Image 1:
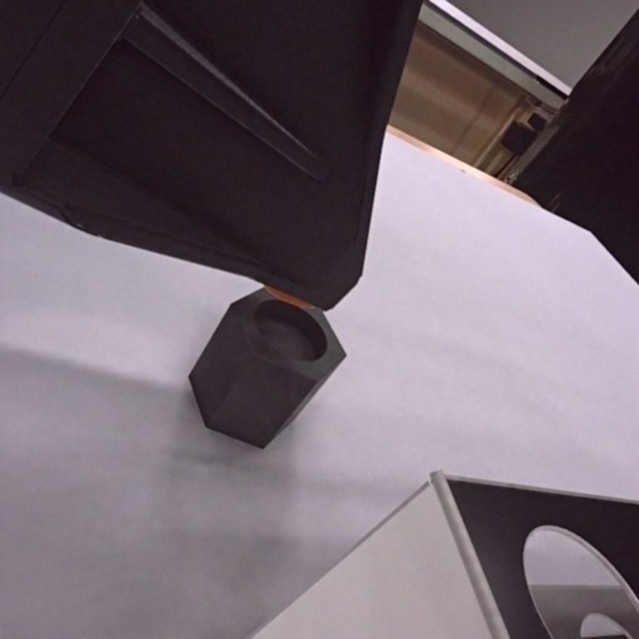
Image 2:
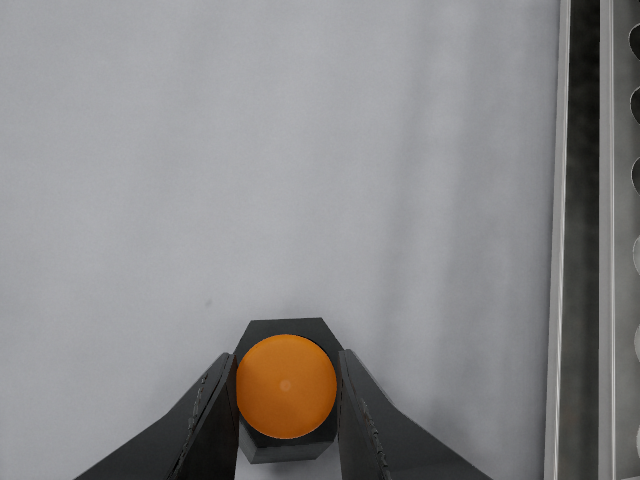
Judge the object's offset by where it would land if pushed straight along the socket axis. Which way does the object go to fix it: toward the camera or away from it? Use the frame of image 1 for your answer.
Away from the camera, 1.9 mm.
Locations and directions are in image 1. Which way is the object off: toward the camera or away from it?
Toward the camera, 1.9 mm.
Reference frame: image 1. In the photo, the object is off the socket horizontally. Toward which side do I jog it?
The right side
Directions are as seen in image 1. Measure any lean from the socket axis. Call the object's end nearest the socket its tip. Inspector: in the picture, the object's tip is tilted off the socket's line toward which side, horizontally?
Right
